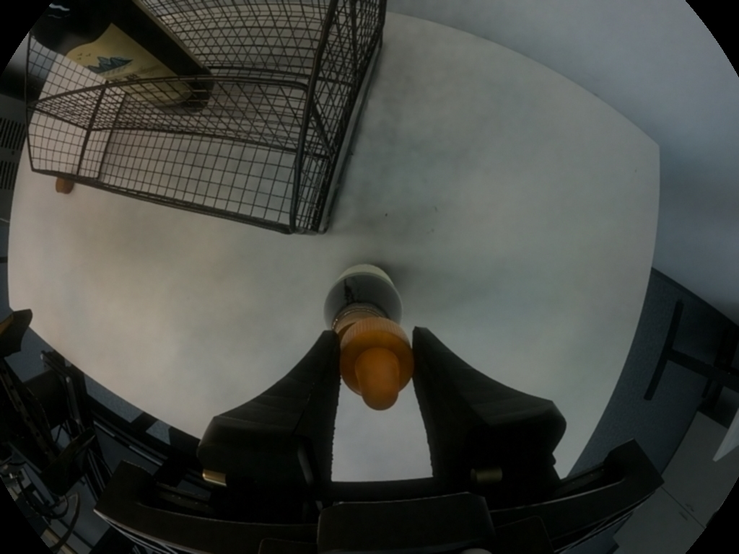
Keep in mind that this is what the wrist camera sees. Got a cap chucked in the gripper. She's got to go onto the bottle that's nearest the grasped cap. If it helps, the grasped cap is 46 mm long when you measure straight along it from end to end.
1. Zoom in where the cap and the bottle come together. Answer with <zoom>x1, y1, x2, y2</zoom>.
<zoom>310, 270, 460, 420</zoom>
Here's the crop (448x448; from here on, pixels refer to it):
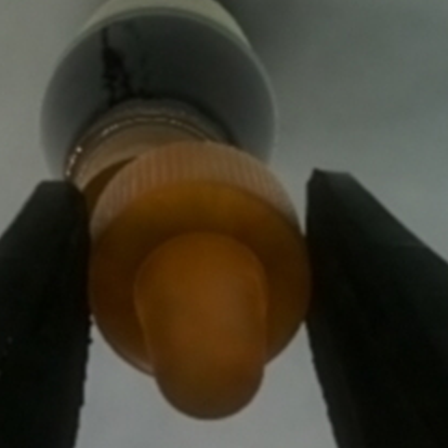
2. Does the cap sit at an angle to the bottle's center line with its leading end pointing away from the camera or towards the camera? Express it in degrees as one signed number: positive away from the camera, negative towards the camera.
+1
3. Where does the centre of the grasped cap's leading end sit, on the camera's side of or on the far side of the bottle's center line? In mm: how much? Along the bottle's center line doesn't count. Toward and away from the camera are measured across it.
0.4 mm to the camera's side
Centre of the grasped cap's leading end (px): (194, 240)
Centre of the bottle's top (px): (149, 233)
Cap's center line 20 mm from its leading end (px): (200, 292)
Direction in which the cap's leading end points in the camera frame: [-0.02, -0.10, 1.00]
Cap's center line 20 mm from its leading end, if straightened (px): (198, 295)
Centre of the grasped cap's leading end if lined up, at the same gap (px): (149, 242)
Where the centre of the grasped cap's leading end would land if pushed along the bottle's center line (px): (194, 231)
